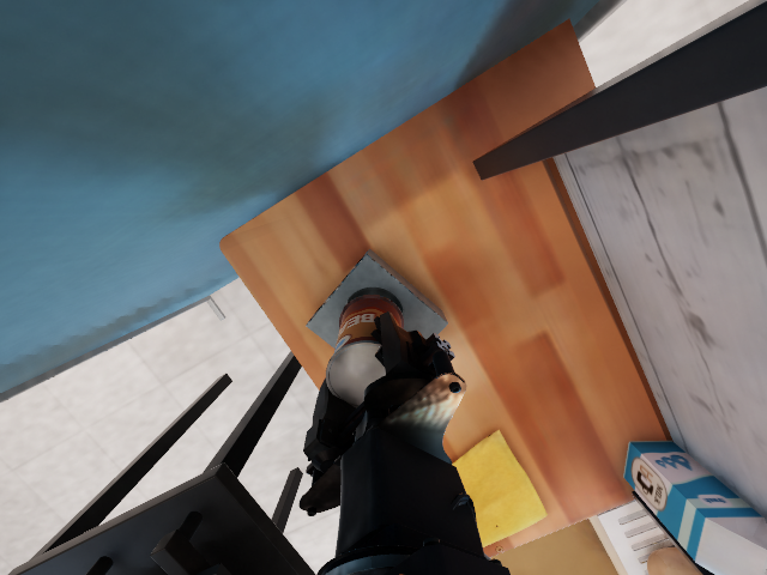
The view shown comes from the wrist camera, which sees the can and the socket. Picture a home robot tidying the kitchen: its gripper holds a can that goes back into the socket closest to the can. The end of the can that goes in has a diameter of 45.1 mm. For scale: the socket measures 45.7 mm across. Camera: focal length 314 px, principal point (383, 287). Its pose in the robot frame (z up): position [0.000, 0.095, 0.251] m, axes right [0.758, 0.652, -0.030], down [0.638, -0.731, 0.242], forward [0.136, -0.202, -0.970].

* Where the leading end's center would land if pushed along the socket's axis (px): (372, 317)
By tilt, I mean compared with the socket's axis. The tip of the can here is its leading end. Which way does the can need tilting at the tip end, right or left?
Right
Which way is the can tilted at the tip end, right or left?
Left
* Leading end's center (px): (371, 323)
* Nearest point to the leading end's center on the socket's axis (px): (372, 323)
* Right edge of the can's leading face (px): (403, 328)
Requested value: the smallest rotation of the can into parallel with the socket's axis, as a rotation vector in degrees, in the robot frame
[-6, -8, 0]
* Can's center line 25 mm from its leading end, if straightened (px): (369, 337)
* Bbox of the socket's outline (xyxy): [342, 287, 404, 345]
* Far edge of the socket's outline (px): (368, 345)
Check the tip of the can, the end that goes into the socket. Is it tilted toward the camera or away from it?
Toward the camera
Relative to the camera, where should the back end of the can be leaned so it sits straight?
Toward the camera
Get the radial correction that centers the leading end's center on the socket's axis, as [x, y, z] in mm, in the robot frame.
[0.1, 0.4, 0.0]
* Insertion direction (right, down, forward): [0.03, -0.24, 0.97]
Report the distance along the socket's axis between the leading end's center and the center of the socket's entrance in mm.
Can't tell exactly from this far: probably 4 to 28 mm. A closer look would settle it.
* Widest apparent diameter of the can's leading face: 64 px
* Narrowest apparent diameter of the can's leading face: 56 px
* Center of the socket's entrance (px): (373, 317)
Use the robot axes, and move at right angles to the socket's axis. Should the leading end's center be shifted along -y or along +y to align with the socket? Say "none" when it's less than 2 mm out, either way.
none
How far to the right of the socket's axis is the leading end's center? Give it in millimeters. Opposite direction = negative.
-0.3
